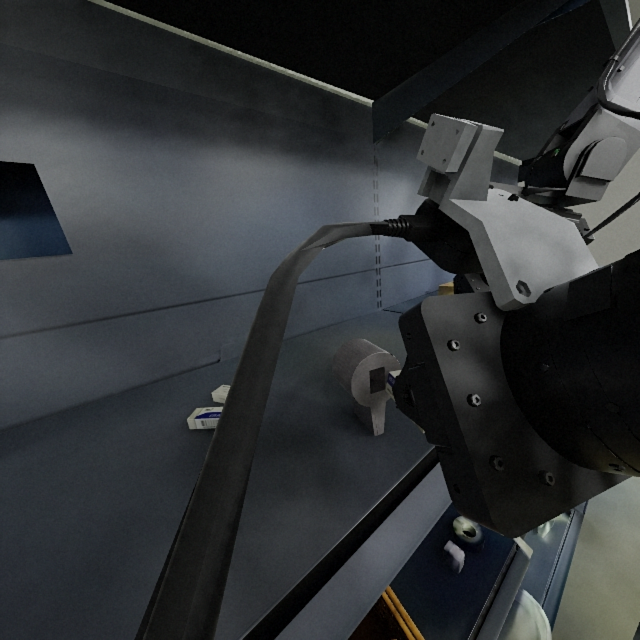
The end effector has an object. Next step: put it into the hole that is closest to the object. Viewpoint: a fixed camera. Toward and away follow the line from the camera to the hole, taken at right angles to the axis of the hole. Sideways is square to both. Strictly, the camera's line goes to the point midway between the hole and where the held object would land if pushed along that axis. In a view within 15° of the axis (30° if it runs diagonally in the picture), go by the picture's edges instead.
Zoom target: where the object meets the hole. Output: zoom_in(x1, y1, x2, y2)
zoom_in(350, 330, 450, 430)
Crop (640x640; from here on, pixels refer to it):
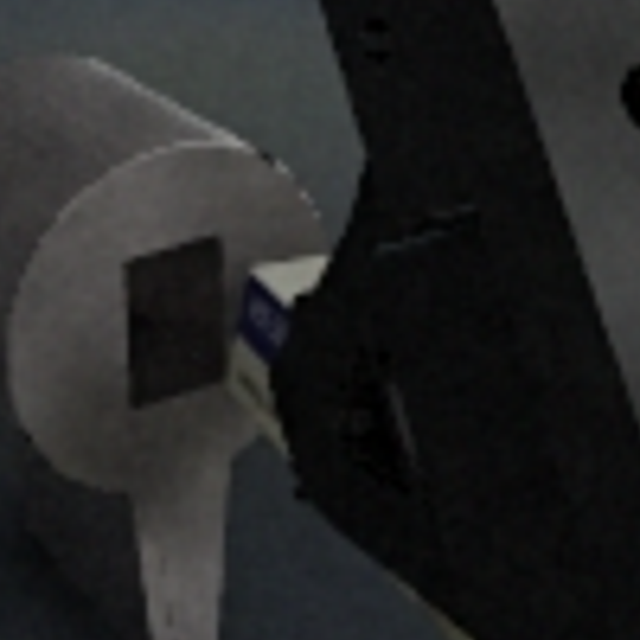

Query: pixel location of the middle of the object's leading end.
[274, 321]

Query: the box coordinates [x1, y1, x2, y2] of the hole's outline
[123, 232, 225, 411]

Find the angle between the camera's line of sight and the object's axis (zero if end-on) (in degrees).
51 degrees

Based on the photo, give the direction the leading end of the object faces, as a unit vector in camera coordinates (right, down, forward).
[-0.33, -0.38, 0.87]

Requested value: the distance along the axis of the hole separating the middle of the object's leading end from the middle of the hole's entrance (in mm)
4 mm

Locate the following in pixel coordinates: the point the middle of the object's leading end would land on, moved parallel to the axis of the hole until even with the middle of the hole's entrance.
[252, 305]

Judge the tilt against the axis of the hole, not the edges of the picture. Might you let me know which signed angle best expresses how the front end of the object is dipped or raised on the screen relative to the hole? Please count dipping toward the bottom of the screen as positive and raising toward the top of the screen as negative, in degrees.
-8°

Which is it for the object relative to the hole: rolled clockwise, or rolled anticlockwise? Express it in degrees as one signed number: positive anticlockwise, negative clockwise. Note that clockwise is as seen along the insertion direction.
-6

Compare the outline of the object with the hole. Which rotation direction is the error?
Clockwise

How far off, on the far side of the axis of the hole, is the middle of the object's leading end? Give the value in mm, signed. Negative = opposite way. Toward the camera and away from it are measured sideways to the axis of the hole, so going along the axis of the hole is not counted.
8

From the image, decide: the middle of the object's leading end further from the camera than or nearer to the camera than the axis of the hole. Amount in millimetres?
further, 8 mm

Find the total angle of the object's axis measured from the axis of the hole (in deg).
10 degrees
